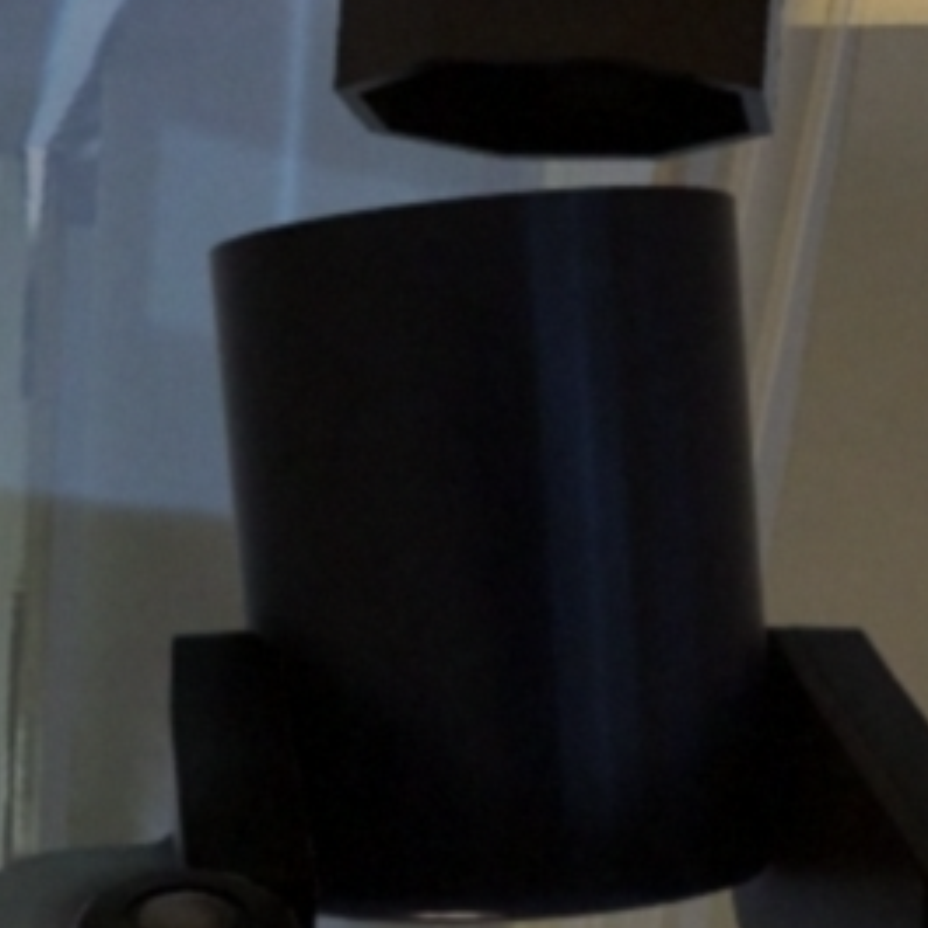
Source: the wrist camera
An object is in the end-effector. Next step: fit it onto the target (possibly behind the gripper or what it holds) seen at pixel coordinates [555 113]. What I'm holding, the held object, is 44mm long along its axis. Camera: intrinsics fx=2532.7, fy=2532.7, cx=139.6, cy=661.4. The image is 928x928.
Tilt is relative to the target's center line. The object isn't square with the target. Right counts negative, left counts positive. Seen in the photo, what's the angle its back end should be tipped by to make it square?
9°

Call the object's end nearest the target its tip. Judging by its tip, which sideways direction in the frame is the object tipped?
Left

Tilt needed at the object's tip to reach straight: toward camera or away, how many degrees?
Away, 5°

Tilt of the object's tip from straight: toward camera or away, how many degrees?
Toward, 5°

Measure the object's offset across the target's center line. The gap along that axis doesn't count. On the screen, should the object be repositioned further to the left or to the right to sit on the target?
It should be repositioned further to the right.

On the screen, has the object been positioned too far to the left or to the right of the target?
It has been positioned too far to the left.

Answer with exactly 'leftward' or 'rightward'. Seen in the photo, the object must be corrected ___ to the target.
rightward

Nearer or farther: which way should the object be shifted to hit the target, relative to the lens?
Nearer
